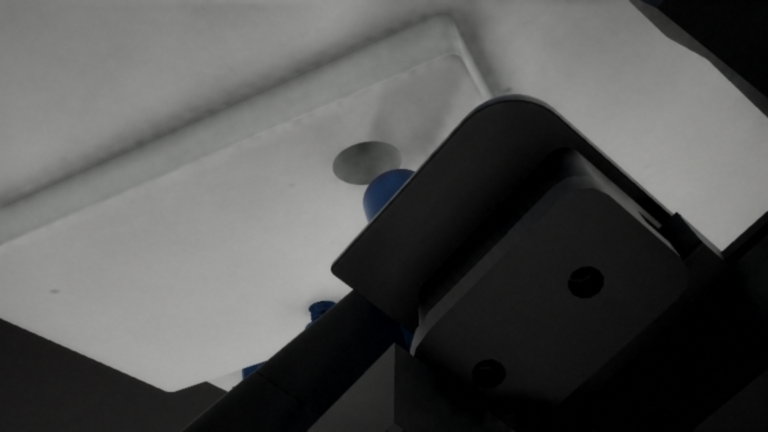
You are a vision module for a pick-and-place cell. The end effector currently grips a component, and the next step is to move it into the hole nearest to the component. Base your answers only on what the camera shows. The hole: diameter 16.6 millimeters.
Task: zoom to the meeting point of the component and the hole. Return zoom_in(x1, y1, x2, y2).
zoom_in(280, 90, 490, 300)
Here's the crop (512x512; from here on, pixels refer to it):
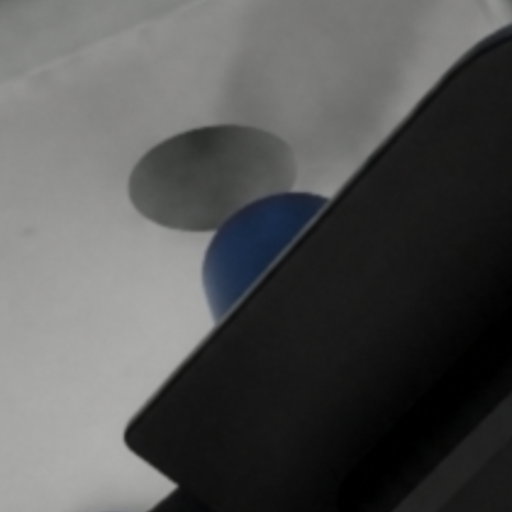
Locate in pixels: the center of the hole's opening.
(213, 180)
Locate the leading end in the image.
(285, 265)
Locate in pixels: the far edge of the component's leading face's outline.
(301, 334)
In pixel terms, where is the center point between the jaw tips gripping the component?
(350, 389)
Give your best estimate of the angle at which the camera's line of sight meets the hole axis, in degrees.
53°
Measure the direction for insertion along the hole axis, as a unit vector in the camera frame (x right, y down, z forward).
[-0.15, -0.83, 0.54]
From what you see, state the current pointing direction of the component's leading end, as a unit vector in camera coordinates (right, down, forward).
[-0.19, -0.51, 0.84]
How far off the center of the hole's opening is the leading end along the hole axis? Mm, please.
13 mm
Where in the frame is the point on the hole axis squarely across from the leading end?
(232, 285)
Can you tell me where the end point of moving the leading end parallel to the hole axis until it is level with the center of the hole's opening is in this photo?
(264, 160)
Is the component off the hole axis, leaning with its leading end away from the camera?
yes
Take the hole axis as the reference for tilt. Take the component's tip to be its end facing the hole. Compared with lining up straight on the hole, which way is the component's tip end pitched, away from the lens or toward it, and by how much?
Away from the lens, 24°
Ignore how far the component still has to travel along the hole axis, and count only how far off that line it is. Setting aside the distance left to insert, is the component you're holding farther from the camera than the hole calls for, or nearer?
Nearer
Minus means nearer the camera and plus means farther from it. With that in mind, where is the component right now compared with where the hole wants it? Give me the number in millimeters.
-2 mm
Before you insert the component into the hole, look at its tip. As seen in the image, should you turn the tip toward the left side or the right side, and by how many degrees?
The right side, 5 degrees
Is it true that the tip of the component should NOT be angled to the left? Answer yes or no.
yes
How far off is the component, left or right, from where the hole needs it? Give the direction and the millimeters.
5 mm right
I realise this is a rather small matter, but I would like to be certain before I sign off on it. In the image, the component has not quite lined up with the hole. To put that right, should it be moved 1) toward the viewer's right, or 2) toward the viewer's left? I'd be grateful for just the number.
2
